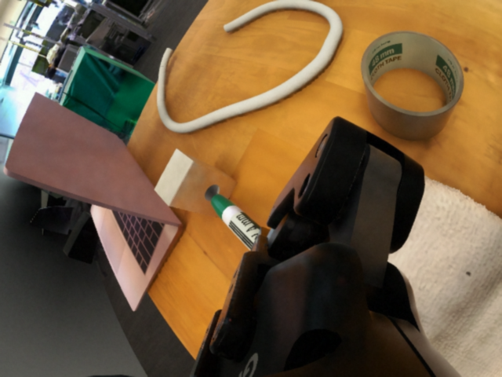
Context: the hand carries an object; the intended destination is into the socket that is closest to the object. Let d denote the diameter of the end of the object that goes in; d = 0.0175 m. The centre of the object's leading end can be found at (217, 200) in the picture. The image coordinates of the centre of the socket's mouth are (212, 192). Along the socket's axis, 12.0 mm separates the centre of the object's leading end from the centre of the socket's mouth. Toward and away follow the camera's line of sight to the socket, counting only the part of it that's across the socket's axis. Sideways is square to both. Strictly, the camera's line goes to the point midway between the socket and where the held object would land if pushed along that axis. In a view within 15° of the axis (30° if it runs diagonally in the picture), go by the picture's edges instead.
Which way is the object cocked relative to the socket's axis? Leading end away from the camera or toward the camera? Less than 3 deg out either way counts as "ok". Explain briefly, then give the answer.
If it were straight, the object would be seen about 52° from end-on
It's seen about 31° from end-on
Its rear end leans 52 - 31 = 21° toward the camera, so its leading end points away from the camera
Answer: away
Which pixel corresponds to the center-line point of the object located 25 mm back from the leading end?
(227, 211)
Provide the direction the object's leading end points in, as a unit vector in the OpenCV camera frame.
[-0.47, -0.33, 0.82]
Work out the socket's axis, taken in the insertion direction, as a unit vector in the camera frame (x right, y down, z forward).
[-0.69, -0.47, 0.55]
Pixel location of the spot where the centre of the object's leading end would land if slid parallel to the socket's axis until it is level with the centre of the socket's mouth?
(209, 194)
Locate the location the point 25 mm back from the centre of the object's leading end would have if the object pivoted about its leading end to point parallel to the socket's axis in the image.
(234, 214)
